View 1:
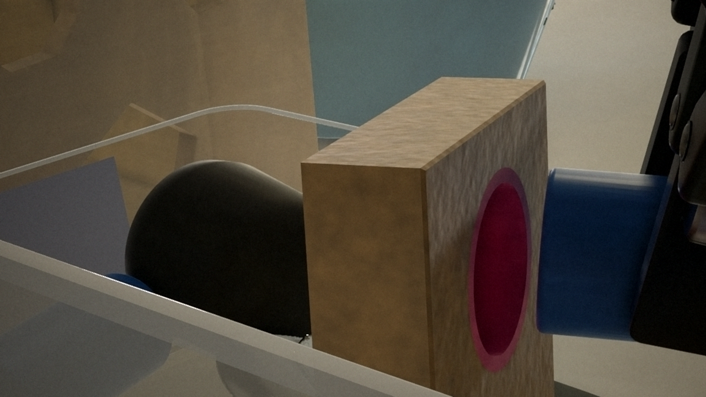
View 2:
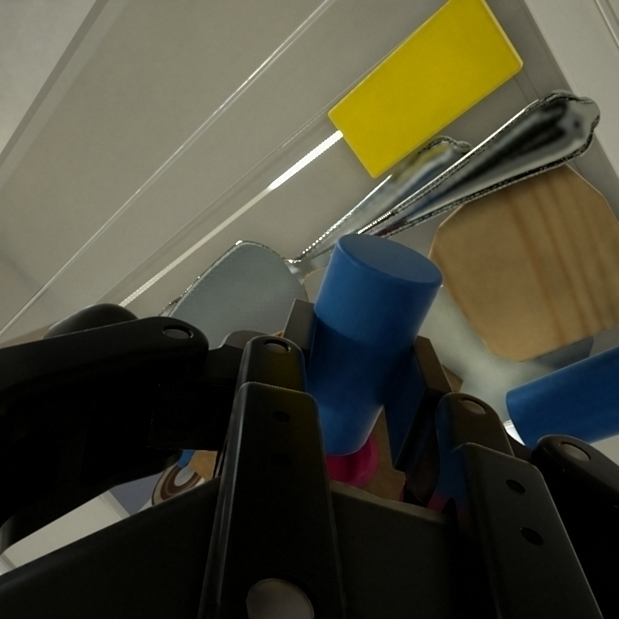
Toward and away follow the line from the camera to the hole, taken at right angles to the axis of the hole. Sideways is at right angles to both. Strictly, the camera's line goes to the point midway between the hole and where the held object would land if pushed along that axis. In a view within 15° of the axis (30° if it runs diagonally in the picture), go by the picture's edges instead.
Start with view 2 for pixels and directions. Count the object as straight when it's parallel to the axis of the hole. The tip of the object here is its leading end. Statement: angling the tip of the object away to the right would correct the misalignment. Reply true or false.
false
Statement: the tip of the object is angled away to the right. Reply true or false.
true
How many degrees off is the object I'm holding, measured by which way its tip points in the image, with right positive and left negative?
13.2°
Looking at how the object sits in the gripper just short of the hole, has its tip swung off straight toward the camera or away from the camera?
Its tip has swung 4.5° toward the camera.
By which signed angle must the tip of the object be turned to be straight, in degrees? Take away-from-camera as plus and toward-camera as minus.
+4.5°
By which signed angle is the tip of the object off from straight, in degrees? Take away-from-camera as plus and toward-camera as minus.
-4.5°
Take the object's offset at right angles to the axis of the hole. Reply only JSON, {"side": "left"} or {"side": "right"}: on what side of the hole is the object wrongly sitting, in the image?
{"side": "left"}
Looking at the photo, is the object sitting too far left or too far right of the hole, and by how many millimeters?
Too far left, 5 mm
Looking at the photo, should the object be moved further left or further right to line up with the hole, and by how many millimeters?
Further right, 5 mm
